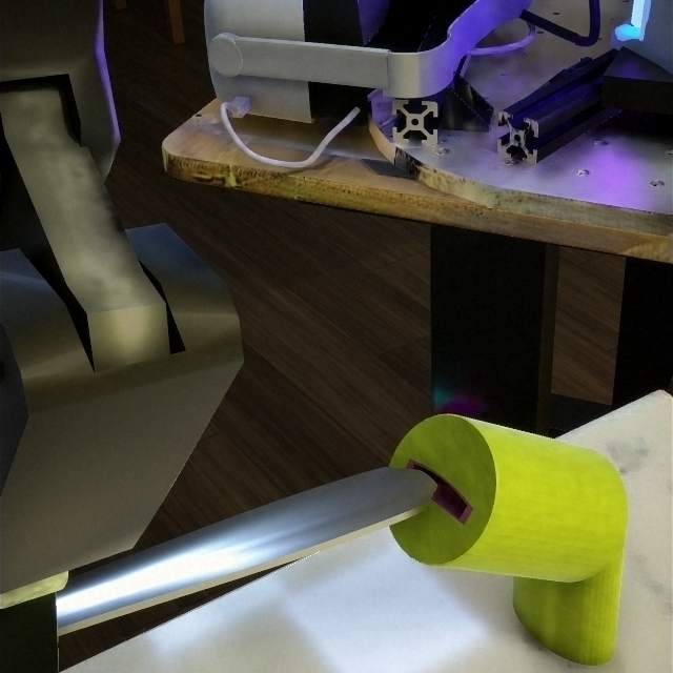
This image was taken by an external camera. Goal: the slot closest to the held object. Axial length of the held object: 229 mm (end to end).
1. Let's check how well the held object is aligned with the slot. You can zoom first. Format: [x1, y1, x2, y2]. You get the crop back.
[180, 260, 530, 610]
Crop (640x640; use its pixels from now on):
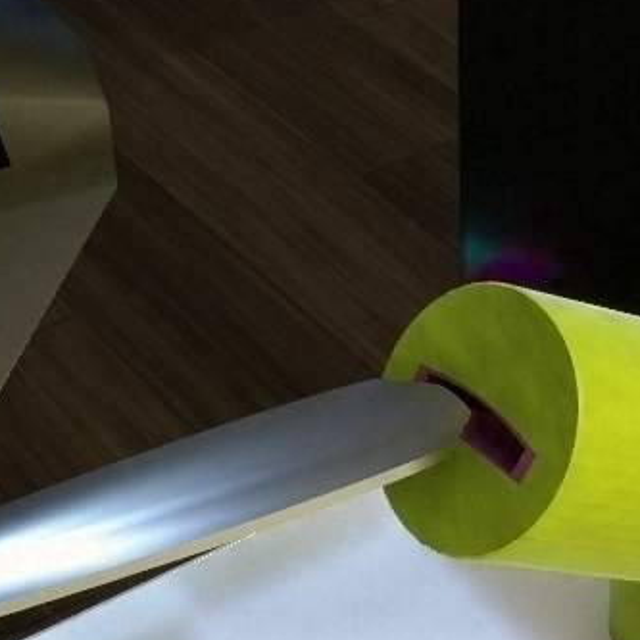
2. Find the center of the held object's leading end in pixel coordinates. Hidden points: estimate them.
(453, 401)
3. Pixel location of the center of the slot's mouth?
(471, 418)
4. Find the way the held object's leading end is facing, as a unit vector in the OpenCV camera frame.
[0.82, -0.21, 0.53]
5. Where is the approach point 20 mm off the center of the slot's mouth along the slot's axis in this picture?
(357, 397)
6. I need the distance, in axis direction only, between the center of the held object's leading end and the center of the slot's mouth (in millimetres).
4 mm
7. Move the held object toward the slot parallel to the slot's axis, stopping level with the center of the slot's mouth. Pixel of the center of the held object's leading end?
(476, 406)
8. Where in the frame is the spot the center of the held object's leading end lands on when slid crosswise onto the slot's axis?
(448, 414)
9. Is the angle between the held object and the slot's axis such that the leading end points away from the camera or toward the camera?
toward
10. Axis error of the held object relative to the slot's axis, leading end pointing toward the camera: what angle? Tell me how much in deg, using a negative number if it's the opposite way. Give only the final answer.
9
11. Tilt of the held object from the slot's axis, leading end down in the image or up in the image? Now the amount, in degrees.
up, 24 deg
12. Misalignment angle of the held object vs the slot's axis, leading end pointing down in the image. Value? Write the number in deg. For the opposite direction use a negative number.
-24
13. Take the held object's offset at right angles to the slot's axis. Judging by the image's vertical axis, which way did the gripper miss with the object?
Up
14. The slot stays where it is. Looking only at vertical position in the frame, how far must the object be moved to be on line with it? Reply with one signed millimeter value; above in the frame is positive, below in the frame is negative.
-2 mm
